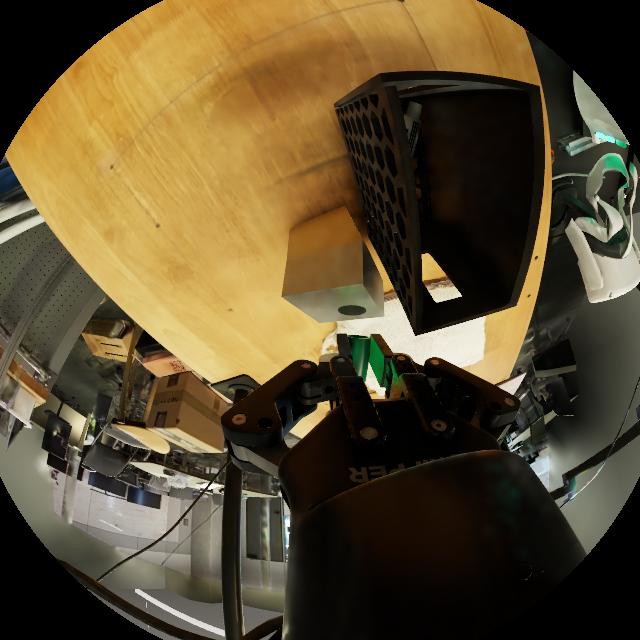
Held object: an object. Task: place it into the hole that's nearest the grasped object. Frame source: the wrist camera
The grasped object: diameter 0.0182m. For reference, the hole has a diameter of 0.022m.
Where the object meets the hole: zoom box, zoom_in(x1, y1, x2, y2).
zoom_in(290, 260, 420, 390)
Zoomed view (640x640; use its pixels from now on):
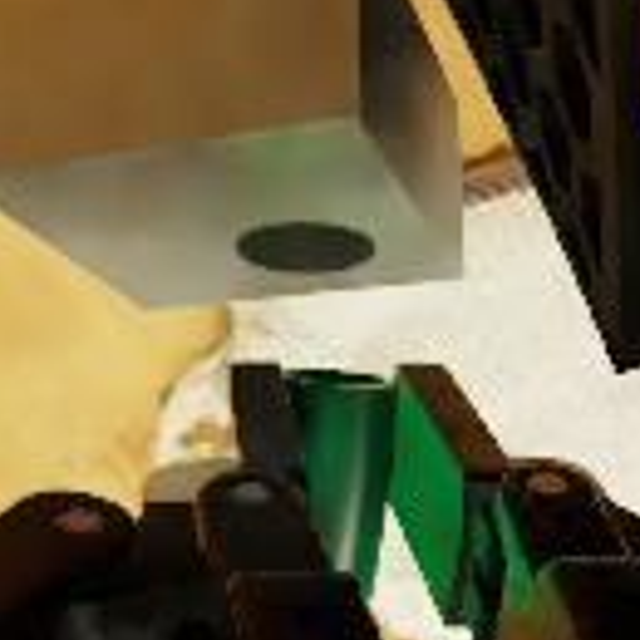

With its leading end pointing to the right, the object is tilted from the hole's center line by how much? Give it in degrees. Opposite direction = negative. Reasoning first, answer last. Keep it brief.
Leading end at (337, 377)
20 mm back along its center line: (324, 512)
If it were straight, that would be at (333, 515)
The difference has a component of 8.6 px to the left
At about 7.01 px/mm, that's 8.6 / 7.01 = 1.2 mm
Its tail end leans asin(1.2 / 20) = 3° that way, so its leading end points to the right
Answer: +3

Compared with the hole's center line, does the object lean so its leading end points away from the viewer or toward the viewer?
Toward

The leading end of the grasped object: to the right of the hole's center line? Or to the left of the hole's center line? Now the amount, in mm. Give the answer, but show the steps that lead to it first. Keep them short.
Leading end at (337, 377), hole at (305, 249)
Gap along the axis ≈ 22.7 mm
Pushed straight in, it lands at (338, 230)
Its miss has a component of 32.9 px to the right
Scale that way ≈ 6.55 px/mm
Offset = 32.9 / 6.55 = 5.0 mm
Answer: Right, 5.0 mm

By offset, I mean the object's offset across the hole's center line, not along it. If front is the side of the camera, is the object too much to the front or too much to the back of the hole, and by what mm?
Too much to the front, 7.9 mm.

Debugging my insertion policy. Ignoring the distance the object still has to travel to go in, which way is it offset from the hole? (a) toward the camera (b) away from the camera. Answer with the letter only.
a
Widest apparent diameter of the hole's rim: 141 px
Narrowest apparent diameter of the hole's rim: 51 px
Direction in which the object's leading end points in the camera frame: [0.07, -0.99, -0.08]
